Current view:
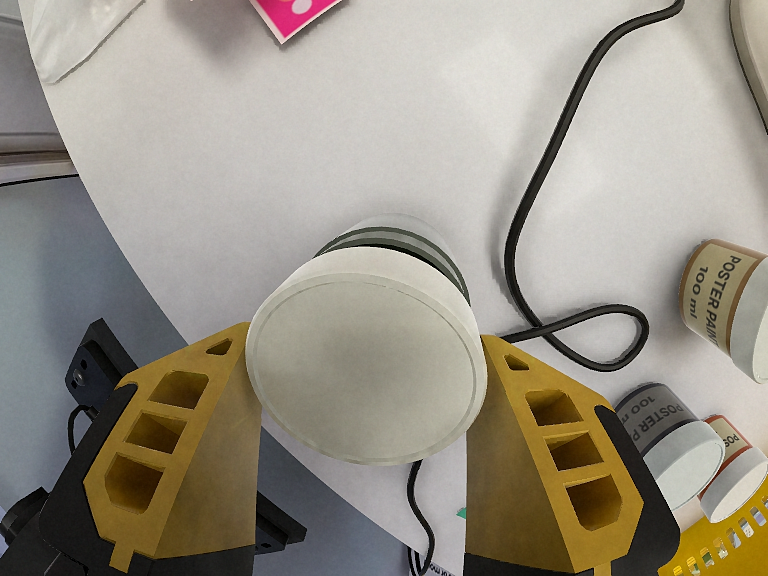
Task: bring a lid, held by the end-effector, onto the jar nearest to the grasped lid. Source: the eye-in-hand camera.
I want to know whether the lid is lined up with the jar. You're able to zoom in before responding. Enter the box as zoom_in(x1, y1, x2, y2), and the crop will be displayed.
zoom_in(200, 150, 560, 510)
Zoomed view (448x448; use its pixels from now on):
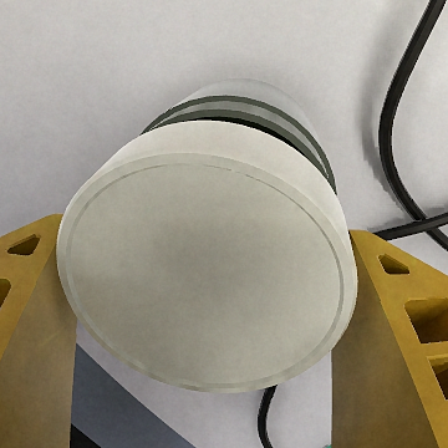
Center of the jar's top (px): [219, 226]
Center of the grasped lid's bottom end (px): [211, 251]
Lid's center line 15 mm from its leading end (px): [197, 298]
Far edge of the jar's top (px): [193, 316]
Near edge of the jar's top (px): [253, 113]
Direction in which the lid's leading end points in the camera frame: [0.13, -0.38, 0.92]
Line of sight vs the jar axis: 26°
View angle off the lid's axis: 34°
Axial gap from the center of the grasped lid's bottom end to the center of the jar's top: 4 mm
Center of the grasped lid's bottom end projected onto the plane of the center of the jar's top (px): [214, 242]
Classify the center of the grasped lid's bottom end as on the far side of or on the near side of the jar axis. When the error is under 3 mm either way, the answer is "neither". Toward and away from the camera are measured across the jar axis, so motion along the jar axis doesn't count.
Far side
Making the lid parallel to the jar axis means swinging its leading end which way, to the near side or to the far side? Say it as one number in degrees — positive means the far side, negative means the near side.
5
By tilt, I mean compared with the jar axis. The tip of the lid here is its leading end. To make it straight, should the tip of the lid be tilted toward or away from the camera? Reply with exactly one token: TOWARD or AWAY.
AWAY
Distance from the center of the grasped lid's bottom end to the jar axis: 4 mm
